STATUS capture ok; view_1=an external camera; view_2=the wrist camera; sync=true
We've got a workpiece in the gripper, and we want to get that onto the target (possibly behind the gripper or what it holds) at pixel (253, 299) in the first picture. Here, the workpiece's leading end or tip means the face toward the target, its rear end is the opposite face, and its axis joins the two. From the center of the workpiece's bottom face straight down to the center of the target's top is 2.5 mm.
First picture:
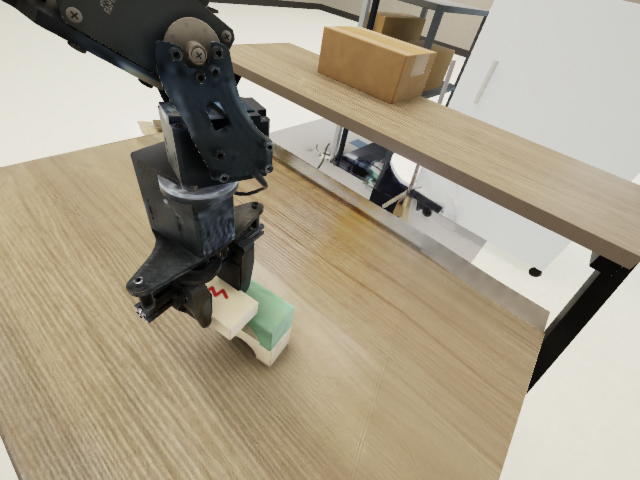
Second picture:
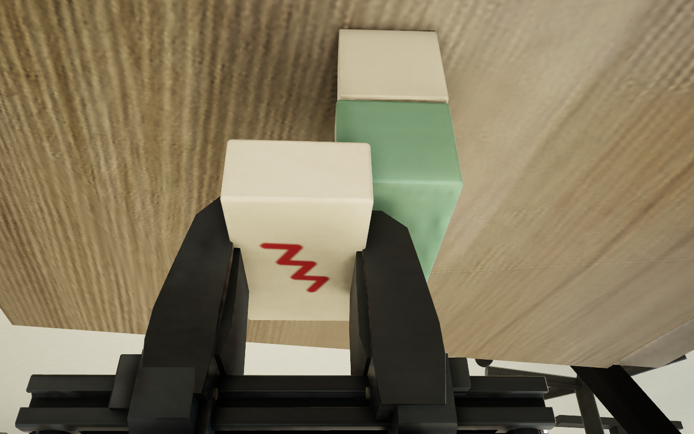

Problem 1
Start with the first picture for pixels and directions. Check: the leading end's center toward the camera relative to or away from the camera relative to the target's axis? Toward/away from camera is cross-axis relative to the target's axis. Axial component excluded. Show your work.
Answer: The first picture: leading end at (214, 304), target at (253, 299)
The second picture: leading end at (301, 218), target at (386, 251)
Let g be the gap along the axis, d the offset away from the first picture's camera, and s the offset to the right in the first picture
s ≈ -29.8 mm
In the first picture it looks -4.1 mm out along the axis: 0.59 g + 0.81 d + 0.08 s = -4.1
In the second picture it looks -9.4 mm out along the axis: 0.85 g - 0.3 d + 0.43 s = -9.4
Solving: g = 2.6 mm, d = -4.0 mm
So: Toward

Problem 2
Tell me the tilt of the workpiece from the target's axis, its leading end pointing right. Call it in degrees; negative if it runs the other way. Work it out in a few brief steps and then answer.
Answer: Leading end at (214, 304)
10 mm back along its center line: (214, 296)
If it were straight, that would be at (213, 296)
The difference has a component of 0.5 px right
At about 1.42 px/mm, that's 0.5 / 1.42 = 0.4 mm
Its rear end leans asin(0.4 / 10) = 2° that way, so its leading end points left
So: -2

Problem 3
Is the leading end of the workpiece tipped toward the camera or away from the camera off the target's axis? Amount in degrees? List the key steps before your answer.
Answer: If it were straight, the workpiece would be seen about 36° from end-on
It's seen about 34° from end-on
Its rear end leans 36 - 34 = 2° toward the camera, so its leading end points away from the camera
So: 2 deg away

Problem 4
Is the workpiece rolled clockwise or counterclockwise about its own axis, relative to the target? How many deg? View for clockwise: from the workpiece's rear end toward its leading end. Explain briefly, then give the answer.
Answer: Across its leading end, its midline runs from (199, 317) to (228, 292)
Matched to the target, that would run from (199, 317) to (228, 292)
So it's rolled about 0°
So: 0 deg
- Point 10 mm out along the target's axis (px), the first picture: (253, 291)
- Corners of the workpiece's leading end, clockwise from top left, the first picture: (170, 295), (200, 272), (257, 313), (230, 341)
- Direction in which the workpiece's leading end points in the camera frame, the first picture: [-0.21, 0.71, 0.67]
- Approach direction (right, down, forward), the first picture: [-0.17, 0.73, 0.67]
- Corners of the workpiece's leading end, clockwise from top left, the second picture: (226, 137), (372, 141), (351, 274), (251, 273)
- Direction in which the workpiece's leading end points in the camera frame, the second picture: [-0.02, -0.84, 0.54]
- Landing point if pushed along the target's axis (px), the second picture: (301, 210)
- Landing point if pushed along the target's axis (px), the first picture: (214, 306)
